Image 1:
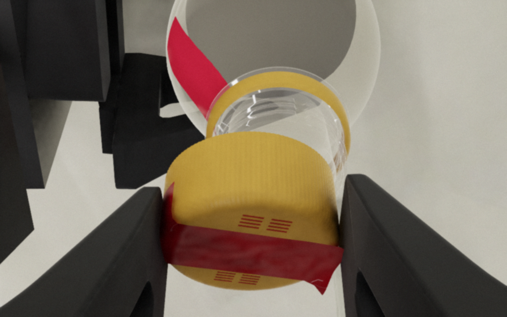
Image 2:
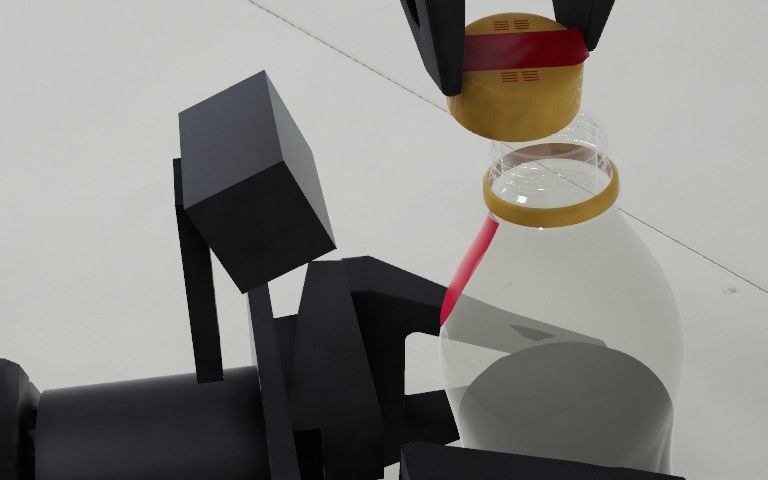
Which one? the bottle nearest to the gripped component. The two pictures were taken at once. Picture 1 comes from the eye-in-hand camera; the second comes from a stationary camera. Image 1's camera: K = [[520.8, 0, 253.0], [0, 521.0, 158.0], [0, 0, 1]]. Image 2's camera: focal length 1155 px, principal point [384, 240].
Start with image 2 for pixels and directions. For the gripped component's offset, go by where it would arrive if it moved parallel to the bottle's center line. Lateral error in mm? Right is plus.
-7 mm
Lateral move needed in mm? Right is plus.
7 mm
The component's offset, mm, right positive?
-7 mm
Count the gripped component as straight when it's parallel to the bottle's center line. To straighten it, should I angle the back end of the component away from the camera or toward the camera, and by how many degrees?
Away from the camera, 13 degrees
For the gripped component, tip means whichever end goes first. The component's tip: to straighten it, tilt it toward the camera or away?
Toward, by 13°.
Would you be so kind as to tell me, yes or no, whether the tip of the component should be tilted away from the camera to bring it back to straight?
No
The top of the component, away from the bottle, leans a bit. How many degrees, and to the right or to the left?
6° to the right
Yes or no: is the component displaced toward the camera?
No
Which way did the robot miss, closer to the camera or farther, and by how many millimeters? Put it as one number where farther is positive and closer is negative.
+2 mm
